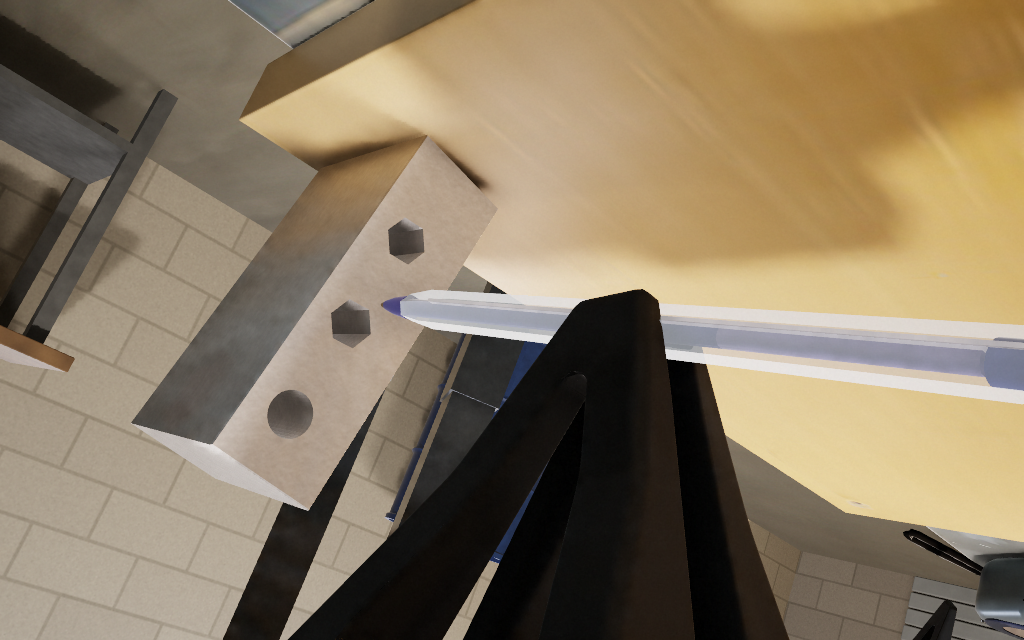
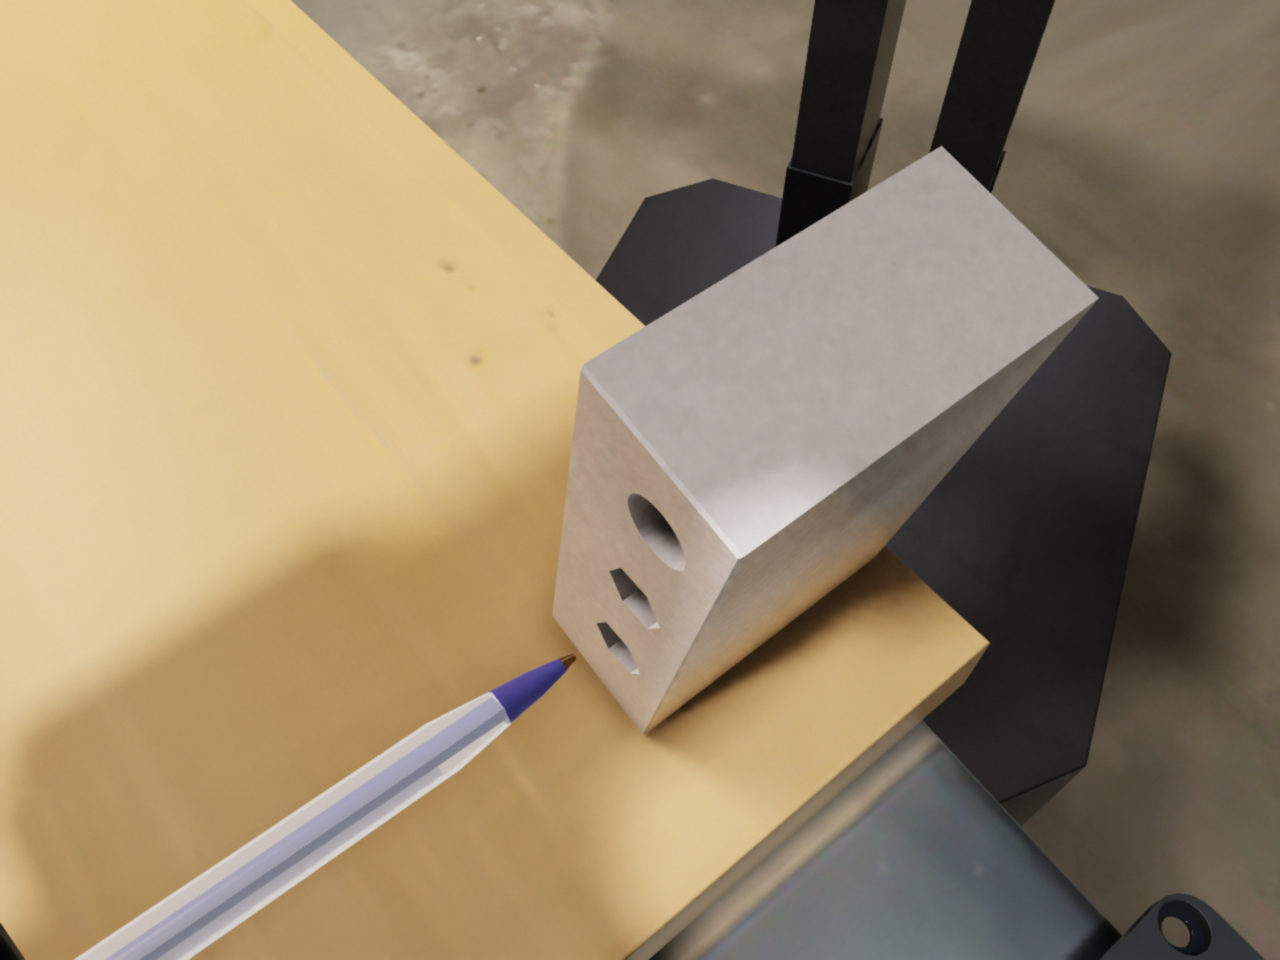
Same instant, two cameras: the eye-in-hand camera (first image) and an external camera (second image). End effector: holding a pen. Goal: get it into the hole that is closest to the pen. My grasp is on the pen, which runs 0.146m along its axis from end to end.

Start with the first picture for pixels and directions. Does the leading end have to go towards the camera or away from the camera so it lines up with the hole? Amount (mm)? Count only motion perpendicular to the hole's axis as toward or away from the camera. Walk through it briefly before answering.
The first picture: leading end at (382, 304), hole at (351, 323)
The second picture: leading end at (575, 655), hole at (634, 599)
Let g be the gap along the axis, d the offset away from the first picture's camera, and s the offset downward in the first picture
s ≈ -4.2 mm
In the first picture it looks 7.0 mm out along the axis: 0.47 g + 0.88 d + 0.02 s = 7.0
In the second picture it looks 11.4 mm out along the axis: 0.96 g + 0.21 d - 0.17 s = 11.4
Solving: g = 10.6 mm, d = 2.4 mm
Answer: Towards, 2.4 mm
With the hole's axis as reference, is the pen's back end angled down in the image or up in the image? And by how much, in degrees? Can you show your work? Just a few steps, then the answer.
Leading end at (382, 304)
50 mm back along its center line: (511, 317)
If it were straight, that would be at (520, 298)
The difference has a component of 18.5 px down in the image
At about 5.46 px/mm, that's 18.5 / 5.46 = 3.4 mm
Its back end leans asin(3.4 / 50) = 4° that way, so its leading end points up in the image
Answer: Down, 4°
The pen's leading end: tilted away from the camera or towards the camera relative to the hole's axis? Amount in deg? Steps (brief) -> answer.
If it were straight, the pen would be seen about 30° from end-on
It's seen about 28° from end-on
Its back end leans 30 - 28 = 2° towards the camera, so its leading end points away from the camera
Answer: Away, 2°
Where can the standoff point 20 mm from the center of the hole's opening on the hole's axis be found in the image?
(395, 323)
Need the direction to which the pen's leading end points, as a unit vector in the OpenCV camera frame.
[-0.59, -0.06, 0.81]
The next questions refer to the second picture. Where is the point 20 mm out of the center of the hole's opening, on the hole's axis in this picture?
(517, 682)
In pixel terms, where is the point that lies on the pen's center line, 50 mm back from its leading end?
(249, 878)
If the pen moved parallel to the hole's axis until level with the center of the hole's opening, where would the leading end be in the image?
(634, 613)
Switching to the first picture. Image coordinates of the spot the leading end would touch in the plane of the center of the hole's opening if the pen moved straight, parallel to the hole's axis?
(359, 305)
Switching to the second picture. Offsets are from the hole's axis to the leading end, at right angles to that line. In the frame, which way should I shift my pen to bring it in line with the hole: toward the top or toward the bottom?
top
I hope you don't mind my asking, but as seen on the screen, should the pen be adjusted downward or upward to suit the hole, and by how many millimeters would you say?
Upward, 1.7 mm
